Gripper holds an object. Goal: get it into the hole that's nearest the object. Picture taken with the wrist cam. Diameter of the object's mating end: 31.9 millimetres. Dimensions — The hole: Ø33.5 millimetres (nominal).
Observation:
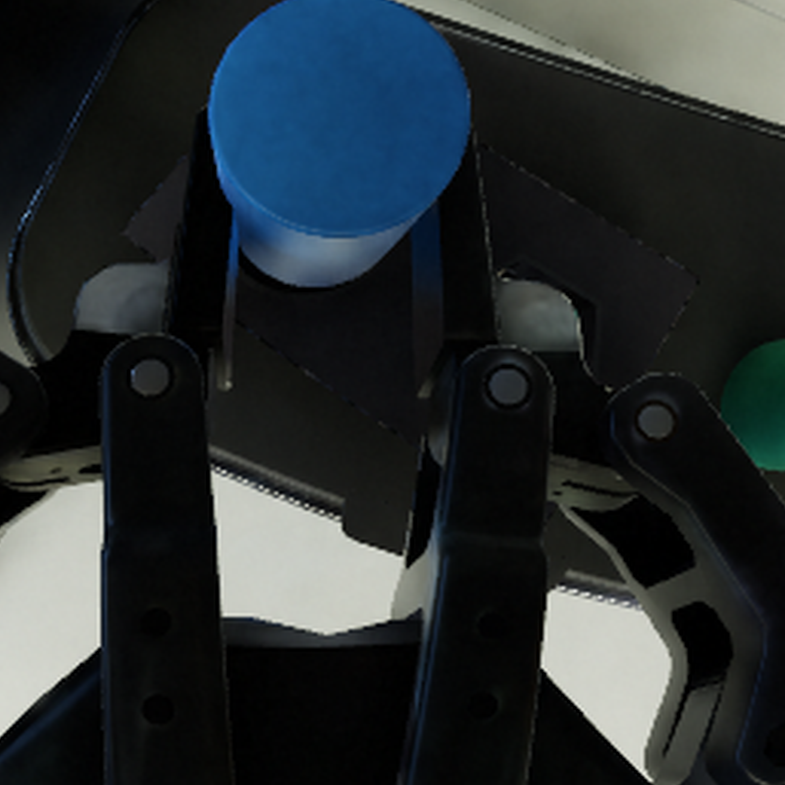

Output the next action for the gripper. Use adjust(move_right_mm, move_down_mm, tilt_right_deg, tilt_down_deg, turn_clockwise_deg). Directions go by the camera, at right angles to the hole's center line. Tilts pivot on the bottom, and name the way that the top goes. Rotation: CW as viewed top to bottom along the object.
adjust(-2.3, -0.6, -5, -1, 0)
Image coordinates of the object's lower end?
(315, 202)
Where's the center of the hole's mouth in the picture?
(304, 206)
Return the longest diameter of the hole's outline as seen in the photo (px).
179 px
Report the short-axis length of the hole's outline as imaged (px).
169 px
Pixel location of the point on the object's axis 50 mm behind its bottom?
(335, 134)
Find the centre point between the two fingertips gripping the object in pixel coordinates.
(323, 151)
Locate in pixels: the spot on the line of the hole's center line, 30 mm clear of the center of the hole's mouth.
(294, 170)
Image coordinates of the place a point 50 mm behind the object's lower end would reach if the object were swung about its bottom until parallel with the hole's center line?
(299, 127)
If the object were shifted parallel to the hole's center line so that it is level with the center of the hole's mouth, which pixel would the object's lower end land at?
(317, 209)
